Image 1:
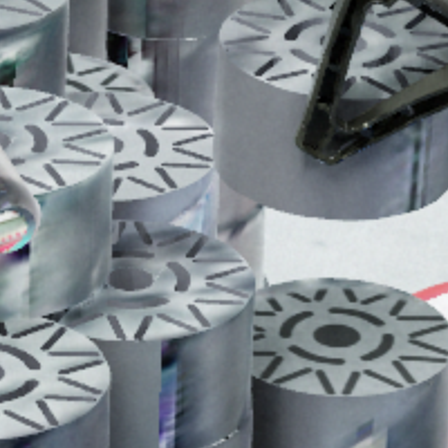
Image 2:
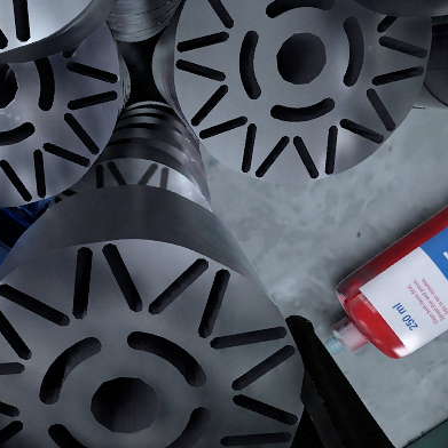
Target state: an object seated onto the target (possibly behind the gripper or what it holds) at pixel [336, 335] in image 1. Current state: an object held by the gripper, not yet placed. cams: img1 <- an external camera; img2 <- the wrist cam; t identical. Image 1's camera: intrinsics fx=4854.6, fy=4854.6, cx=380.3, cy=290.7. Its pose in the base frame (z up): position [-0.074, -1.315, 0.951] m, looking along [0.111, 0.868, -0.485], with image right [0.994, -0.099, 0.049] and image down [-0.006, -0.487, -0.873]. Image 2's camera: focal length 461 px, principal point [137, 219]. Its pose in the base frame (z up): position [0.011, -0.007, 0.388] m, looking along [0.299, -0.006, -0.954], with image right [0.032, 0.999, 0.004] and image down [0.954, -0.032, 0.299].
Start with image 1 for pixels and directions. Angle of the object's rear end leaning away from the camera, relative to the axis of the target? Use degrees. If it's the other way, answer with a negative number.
0
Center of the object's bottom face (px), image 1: [334, 162]
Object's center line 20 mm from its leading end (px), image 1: [338, 104]
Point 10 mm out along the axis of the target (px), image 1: [338, 307]
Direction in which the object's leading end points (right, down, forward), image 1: [-0.07, 0.87, 0.48]
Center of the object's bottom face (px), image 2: [128, 308]
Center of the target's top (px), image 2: [129, 246]
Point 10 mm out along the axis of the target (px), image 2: [129, 254]
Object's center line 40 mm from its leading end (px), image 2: [125, 403]
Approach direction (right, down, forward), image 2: [0.00, -0.30, 0.95]
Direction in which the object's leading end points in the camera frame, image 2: [0.00, -0.32, 0.95]
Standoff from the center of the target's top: 60.3 mm
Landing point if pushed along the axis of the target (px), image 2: [130, 238]
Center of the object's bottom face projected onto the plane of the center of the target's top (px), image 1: [325, 334]
